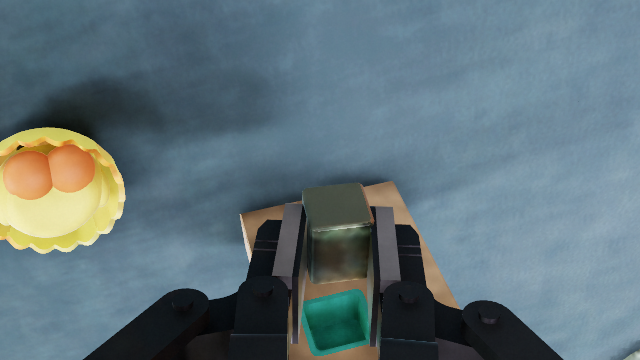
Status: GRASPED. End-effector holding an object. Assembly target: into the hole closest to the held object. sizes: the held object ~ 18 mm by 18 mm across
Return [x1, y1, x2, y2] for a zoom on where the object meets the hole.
[260, 140, 480, 360]
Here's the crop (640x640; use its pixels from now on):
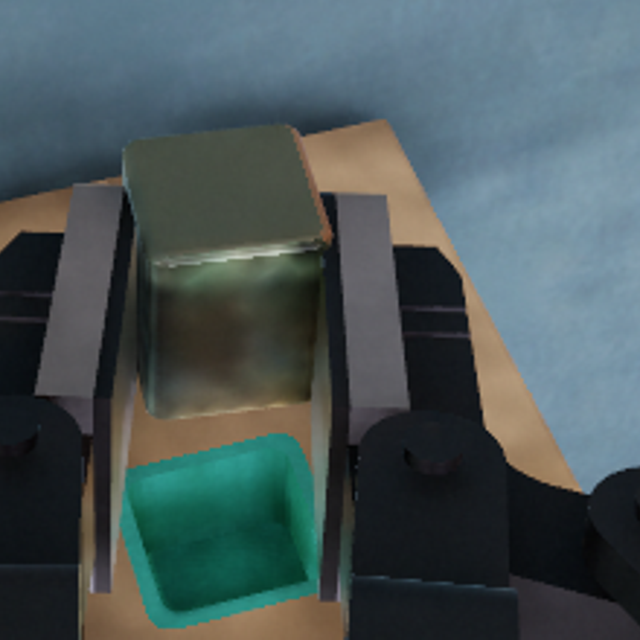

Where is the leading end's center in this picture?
x=220, y=351

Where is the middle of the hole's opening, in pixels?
x=226, y=527

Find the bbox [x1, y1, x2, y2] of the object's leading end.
[120, 280, 324, 427]

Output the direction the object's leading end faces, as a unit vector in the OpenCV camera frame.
[-0.01, 0.76, 0.65]

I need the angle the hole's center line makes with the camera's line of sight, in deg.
38°

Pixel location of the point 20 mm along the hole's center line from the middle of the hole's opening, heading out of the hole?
x=220, y=409

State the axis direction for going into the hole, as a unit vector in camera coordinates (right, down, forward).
[0.05, 0.75, 0.66]

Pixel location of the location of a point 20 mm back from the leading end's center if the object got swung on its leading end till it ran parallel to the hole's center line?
x=212, y=211

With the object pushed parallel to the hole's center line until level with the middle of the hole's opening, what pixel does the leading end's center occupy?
x=229, y=524

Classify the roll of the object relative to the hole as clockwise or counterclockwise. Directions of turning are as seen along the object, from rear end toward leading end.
Clockwise

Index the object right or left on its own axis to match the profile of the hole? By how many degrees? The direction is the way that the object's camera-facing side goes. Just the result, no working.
Right, 5°

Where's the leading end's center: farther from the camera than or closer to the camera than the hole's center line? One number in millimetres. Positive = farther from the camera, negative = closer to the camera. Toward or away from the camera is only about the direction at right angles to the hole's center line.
0.4

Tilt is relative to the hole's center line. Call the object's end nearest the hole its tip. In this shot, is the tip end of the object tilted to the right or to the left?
It's tilted to the left.

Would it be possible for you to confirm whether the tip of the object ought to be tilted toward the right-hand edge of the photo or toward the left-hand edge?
It ought to be tilted toward the right-hand edge.

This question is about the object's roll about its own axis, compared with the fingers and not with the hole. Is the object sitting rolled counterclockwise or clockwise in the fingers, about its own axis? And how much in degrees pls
Counterclockwise, 12°

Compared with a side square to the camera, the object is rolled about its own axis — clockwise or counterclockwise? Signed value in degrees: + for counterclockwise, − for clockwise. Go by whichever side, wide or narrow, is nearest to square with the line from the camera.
12

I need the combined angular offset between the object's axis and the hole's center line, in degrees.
3°
